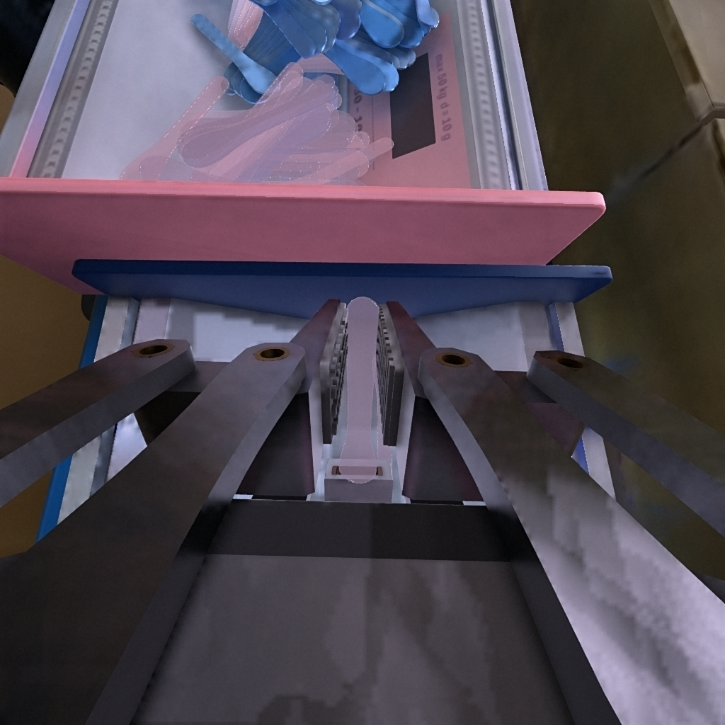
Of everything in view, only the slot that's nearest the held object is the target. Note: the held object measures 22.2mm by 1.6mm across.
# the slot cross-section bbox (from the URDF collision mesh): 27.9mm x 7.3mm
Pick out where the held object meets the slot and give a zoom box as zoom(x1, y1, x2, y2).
zoom(260, 330, 440, 510)
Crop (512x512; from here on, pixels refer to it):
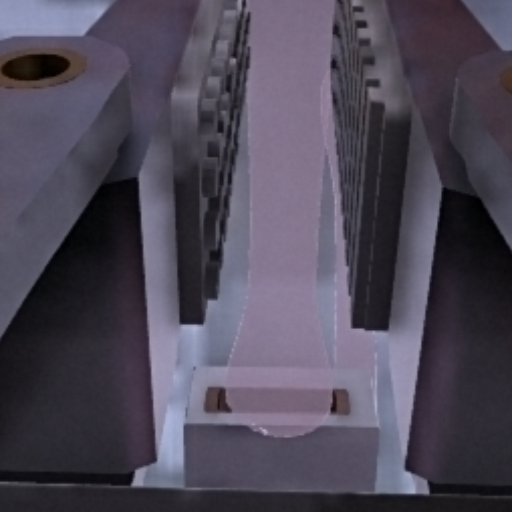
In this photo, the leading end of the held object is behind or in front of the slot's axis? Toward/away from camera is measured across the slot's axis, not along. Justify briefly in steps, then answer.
Leading end at [277, 434], slot at [277, 400]
Gap along the axis ≈ 1.4 mm
Pushed straight in, it lands at [277, 439]
Its miss has a component of 38.8 px toward the viewer
Scale that way ≈ 3.13 px/mm
Offset = 38.8 / 3.13 = 12.4 mm
Answer: In front
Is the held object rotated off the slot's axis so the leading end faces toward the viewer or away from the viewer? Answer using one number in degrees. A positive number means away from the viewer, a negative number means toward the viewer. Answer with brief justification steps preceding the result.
If it were straight, the held object would be seen about 48° from end-on
It's seen about 30° from end-on
Its tail end leans 48 - 30 = 18° toward the viewer, so its leading end points away from the viewer
Answer: 18
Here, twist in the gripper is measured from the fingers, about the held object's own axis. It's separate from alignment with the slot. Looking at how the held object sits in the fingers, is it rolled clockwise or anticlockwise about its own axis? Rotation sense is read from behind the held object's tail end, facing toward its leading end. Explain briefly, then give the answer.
Across its leading end, its midline runs from [255, 431] to [298, 436]
Square in the fingers, that would run from [255, 433] to [299, 434]
So it's rolled about 5° clockwise
Answer: Clockwise
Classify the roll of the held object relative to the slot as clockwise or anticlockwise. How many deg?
6° clockwise
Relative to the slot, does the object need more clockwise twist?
No.
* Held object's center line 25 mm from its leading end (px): [279, 365]
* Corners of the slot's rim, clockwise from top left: [219, 388], [335, 390], [337, 412], [216, 410]
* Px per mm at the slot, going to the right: 4.3
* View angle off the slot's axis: 50°
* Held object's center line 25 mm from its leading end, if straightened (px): [279, 337]
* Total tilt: 18°
